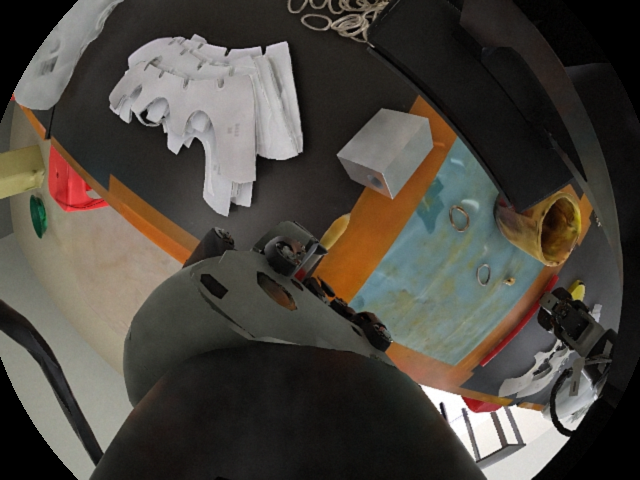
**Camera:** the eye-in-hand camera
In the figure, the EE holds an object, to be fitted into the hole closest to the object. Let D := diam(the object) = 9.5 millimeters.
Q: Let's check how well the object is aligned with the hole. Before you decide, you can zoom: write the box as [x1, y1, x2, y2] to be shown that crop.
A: [310, 150, 410, 250]
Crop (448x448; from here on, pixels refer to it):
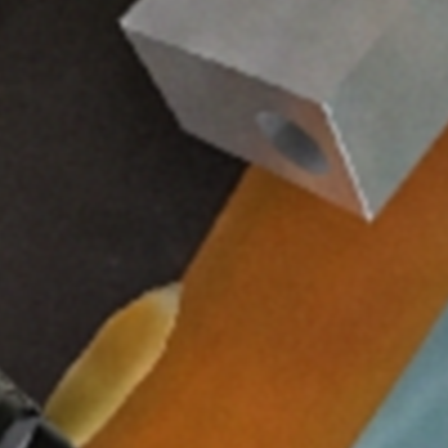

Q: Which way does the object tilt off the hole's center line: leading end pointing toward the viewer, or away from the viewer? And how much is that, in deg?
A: 4° away

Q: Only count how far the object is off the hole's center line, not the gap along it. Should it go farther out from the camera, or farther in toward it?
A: Farther in toward the camera, 7.1 mm.

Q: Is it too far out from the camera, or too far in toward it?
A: Too far out from the camera, 7.1 mm.

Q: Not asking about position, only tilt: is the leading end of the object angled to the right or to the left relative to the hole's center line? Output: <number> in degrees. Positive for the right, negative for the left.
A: -1

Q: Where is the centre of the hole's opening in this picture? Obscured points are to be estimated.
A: (293, 143)

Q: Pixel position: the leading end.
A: (180, 282)

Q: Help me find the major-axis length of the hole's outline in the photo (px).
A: 89

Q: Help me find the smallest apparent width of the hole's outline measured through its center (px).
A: 32

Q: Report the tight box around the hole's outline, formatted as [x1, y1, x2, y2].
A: [257, 111, 329, 174]

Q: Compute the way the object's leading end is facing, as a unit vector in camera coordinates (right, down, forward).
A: [0.63, -0.77, 0.10]

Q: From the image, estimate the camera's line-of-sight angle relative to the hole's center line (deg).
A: 68

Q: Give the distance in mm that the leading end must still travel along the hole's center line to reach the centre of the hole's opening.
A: 26.4 mm

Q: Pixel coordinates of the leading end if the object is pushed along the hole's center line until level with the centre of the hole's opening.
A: (284, 158)
